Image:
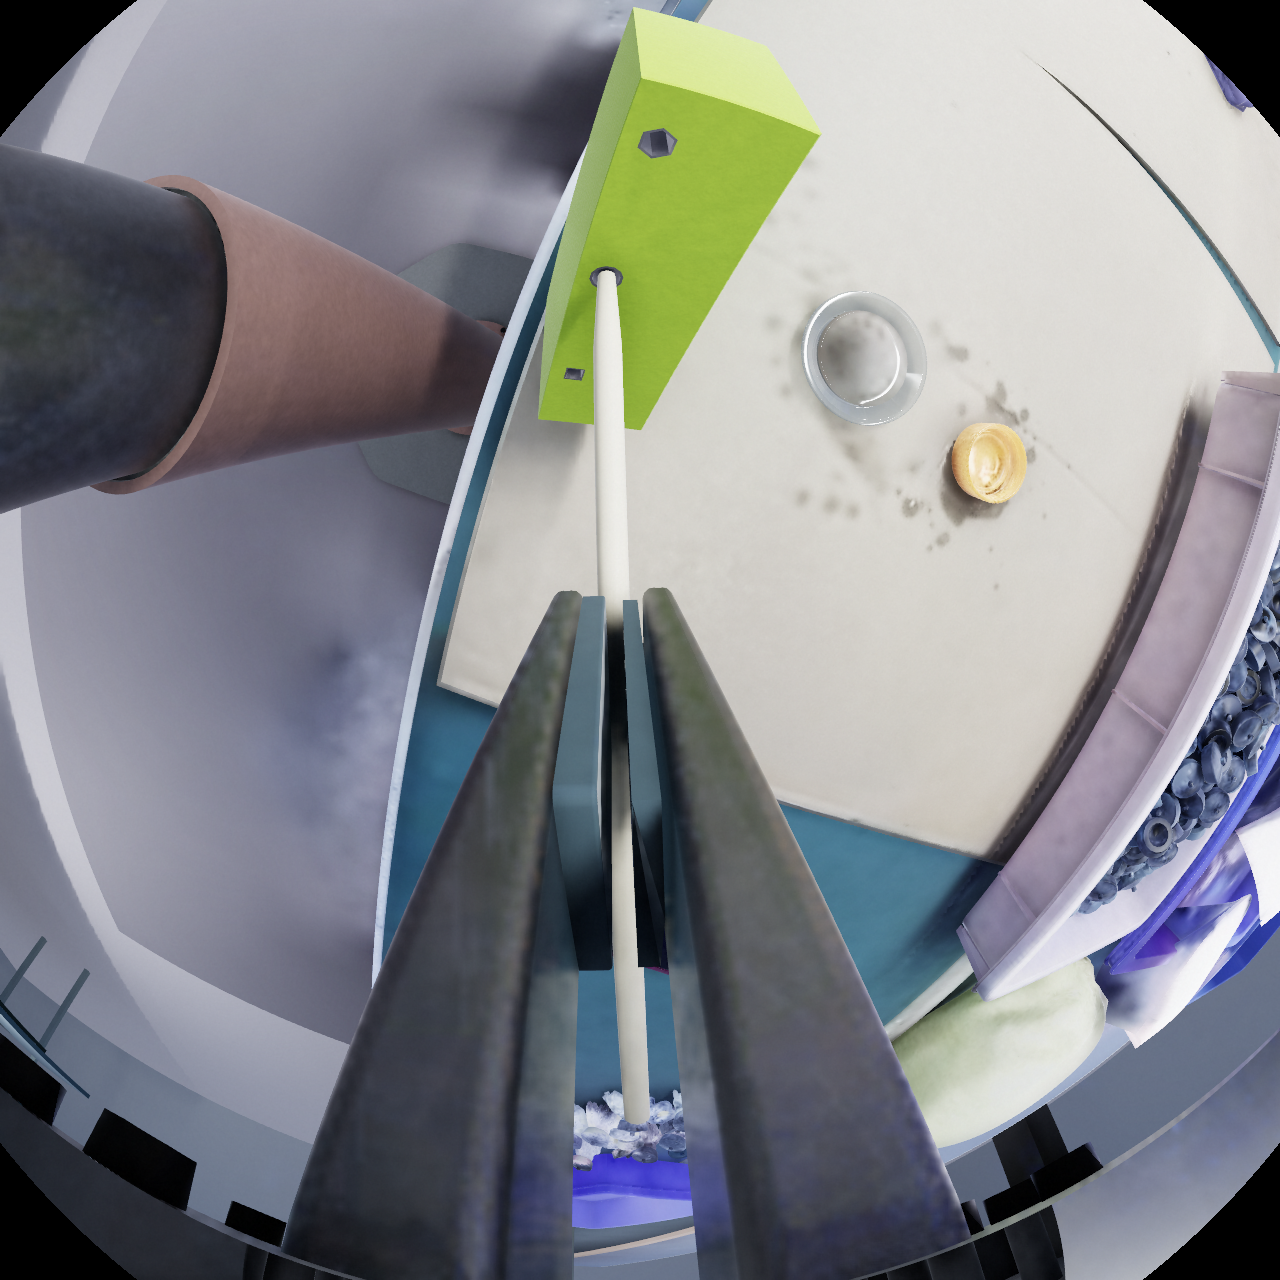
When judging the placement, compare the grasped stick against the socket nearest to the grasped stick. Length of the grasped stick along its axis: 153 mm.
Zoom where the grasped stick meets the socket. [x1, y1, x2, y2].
[530, 170, 700, 340]
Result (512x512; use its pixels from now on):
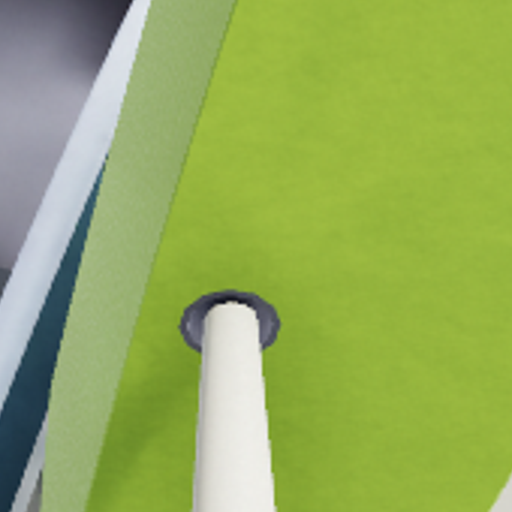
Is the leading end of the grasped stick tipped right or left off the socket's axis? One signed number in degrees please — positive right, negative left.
-1
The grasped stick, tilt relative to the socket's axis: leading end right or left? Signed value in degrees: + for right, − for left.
-1
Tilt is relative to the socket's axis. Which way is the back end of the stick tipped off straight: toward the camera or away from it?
The back end is tipped away from the camera.
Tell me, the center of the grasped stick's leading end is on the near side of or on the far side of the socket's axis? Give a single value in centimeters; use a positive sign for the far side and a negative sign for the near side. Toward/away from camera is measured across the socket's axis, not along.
-0.4
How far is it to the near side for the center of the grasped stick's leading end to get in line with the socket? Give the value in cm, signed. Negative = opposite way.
-0.4
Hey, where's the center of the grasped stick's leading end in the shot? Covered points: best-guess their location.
x=230, y=315
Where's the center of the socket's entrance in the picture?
x=230, y=325
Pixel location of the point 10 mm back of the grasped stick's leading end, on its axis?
x=232, y=430
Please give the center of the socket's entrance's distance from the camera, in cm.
11.8 cm
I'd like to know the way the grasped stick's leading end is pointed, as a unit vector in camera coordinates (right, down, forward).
[-0.04, -0.99, 0.11]
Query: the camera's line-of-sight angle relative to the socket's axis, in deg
42°
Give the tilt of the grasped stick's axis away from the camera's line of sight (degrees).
46°
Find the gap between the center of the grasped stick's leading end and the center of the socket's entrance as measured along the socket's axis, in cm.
0.4 cm
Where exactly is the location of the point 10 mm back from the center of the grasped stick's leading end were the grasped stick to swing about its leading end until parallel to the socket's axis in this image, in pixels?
x=230, y=420
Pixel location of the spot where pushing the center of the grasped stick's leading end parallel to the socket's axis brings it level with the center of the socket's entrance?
x=230, y=281
